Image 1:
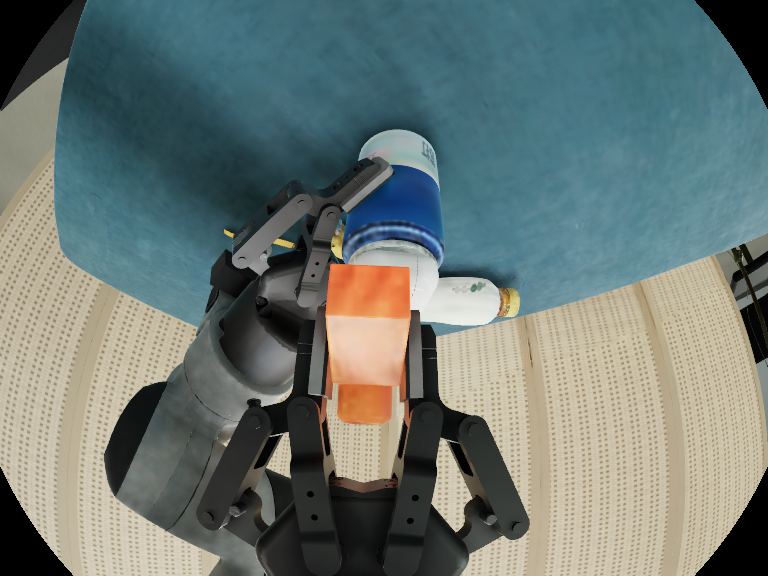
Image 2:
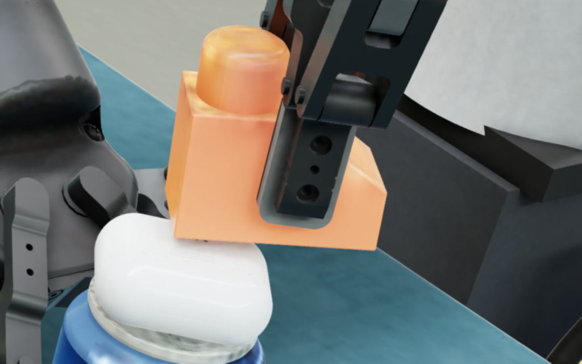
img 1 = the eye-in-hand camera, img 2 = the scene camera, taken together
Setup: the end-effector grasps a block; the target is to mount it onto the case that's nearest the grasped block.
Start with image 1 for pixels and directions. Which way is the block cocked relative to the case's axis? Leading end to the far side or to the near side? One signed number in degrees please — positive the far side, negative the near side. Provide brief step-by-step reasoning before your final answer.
If it were straight, the block would be seen about 62° from end-on
It's seen about 69° from end-on
Its rear end leans 69 - 62 = 7° to the far side, so its leading end points to the near side
Final answer: -7

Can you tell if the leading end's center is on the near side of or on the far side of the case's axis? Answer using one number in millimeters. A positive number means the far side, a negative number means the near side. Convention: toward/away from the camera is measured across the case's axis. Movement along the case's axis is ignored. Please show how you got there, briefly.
Image 1: leading end at (369, 294), case at (391, 304)
Image 2: leading end at (269, 220), case at (192, 247)
Let g be the gap along the axis, d the offset away from image 1's camera, and s the offset to the right in image 1
s ≈ -11.5 mm
In image 1 it looks -4.5 mm out along the axis: 0.89 g + 0.45 d + 0.02 s = -4.5
In image 2 it looks 20.0 mm across the axis (right is positive): -0.96 d + 0.28 s = 20.0
Solving: g = 7.4 mm, d = -24.2 mm
Final answer: -24.2

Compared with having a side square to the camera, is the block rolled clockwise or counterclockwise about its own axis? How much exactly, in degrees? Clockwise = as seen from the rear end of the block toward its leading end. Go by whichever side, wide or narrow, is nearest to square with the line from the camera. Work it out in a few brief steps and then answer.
Across its leading end, its midline runs from (337, 293) to (401, 295)
Square to the camera, that would run from (337, 293) to (401, 296)
So it's rolled about 0°
Final answer: 0 deg

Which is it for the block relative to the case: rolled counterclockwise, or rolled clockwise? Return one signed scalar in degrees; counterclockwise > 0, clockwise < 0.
4

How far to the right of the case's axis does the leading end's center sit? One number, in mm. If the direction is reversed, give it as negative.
-11.5

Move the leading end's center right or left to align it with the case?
Right
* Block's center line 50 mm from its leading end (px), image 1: (365, 405)
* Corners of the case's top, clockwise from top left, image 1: (363, 283), (431, 289), (414, 321), (359, 317)
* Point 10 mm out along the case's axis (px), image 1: (391, 321)
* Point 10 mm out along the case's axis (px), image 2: (200, 218)
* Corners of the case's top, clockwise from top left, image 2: (123, 206), (254, 234), (263, 290), (125, 261)
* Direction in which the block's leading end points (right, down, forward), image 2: [-0.16, 0.88, 0.46]
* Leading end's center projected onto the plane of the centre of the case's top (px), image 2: (262, 241)
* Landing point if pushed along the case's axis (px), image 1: (370, 281)
